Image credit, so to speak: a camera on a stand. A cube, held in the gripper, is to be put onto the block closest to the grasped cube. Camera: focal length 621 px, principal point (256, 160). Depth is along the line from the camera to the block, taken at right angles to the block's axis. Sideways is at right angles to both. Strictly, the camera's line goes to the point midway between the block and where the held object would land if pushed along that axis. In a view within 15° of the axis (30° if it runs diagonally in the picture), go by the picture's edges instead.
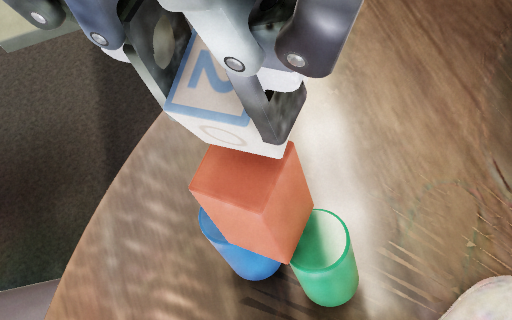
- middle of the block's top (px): (240, 164)
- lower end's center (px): (256, 110)
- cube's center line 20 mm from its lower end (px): (232, 86)
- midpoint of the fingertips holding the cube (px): (237, 108)
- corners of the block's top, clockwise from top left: (221, 118), (295, 140), (260, 215), (185, 188)
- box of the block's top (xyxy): [185, 118, 295, 215]
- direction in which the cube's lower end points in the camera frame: [0.38, 0.31, 0.87]

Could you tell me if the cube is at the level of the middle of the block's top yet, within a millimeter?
no
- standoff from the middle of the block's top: 13 mm
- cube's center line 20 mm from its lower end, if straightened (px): (243, 77)
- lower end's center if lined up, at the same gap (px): (231, 147)

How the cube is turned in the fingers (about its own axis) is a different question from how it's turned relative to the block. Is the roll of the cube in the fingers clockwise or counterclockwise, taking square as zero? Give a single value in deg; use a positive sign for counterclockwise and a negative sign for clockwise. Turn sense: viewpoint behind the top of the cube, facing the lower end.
1

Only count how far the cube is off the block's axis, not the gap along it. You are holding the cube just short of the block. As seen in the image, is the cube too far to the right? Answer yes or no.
Yes

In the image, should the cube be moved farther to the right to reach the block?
No

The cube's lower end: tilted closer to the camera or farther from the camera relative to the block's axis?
farther

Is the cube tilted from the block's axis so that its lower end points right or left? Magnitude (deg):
12° right

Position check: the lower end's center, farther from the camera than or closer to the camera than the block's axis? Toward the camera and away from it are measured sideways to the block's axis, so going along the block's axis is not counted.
farther

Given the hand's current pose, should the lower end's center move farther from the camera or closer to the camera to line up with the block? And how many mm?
9 mm closer
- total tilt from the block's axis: 12°
